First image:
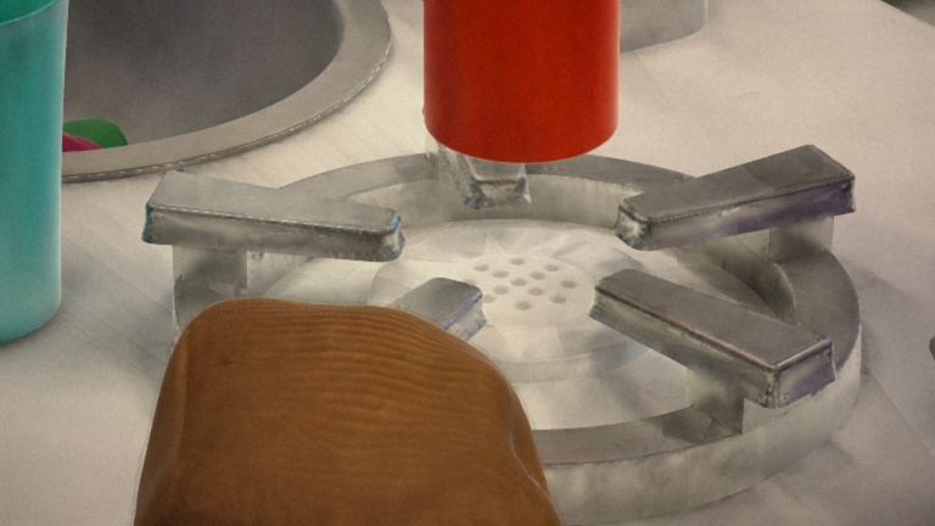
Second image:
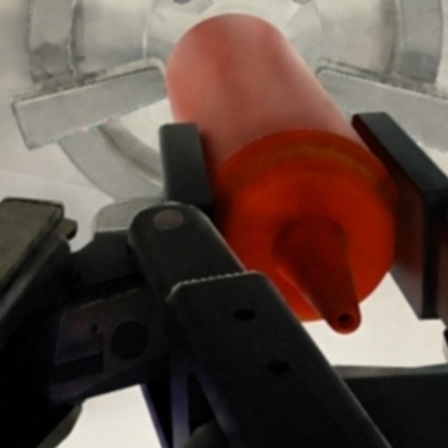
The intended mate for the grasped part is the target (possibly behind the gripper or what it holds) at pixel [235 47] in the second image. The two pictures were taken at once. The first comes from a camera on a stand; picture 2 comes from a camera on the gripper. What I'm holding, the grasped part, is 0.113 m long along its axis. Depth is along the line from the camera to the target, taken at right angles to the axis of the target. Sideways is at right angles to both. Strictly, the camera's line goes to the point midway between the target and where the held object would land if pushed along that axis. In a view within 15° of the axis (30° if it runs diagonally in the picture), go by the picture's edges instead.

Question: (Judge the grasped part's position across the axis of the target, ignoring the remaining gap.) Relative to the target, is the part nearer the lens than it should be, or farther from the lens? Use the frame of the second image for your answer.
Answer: Nearer
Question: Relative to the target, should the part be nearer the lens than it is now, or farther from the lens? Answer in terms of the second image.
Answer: Farther
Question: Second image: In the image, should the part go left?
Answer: No
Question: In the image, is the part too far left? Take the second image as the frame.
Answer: Yes
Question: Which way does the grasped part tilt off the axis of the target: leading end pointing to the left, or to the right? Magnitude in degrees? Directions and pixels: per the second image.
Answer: 0°
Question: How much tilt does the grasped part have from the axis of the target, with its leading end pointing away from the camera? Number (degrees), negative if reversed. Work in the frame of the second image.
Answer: 1
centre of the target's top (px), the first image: [516, 281]
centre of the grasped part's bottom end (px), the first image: [521, 124]
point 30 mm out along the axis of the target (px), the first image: [519, 138]
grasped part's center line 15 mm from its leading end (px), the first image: [521, 49]
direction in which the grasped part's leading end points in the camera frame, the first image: [0.00, 0.89, 0.46]
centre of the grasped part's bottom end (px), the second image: [231, 75]
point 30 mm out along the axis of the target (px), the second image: [250, 79]
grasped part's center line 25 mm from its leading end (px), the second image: [245, 107]
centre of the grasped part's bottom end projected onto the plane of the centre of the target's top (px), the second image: [215, 38]
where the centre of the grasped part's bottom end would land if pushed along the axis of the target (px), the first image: [516, 298]
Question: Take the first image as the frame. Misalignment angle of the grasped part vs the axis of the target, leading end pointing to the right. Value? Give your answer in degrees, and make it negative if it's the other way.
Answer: 1
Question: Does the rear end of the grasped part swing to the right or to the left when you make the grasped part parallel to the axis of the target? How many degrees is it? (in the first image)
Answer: 1° right
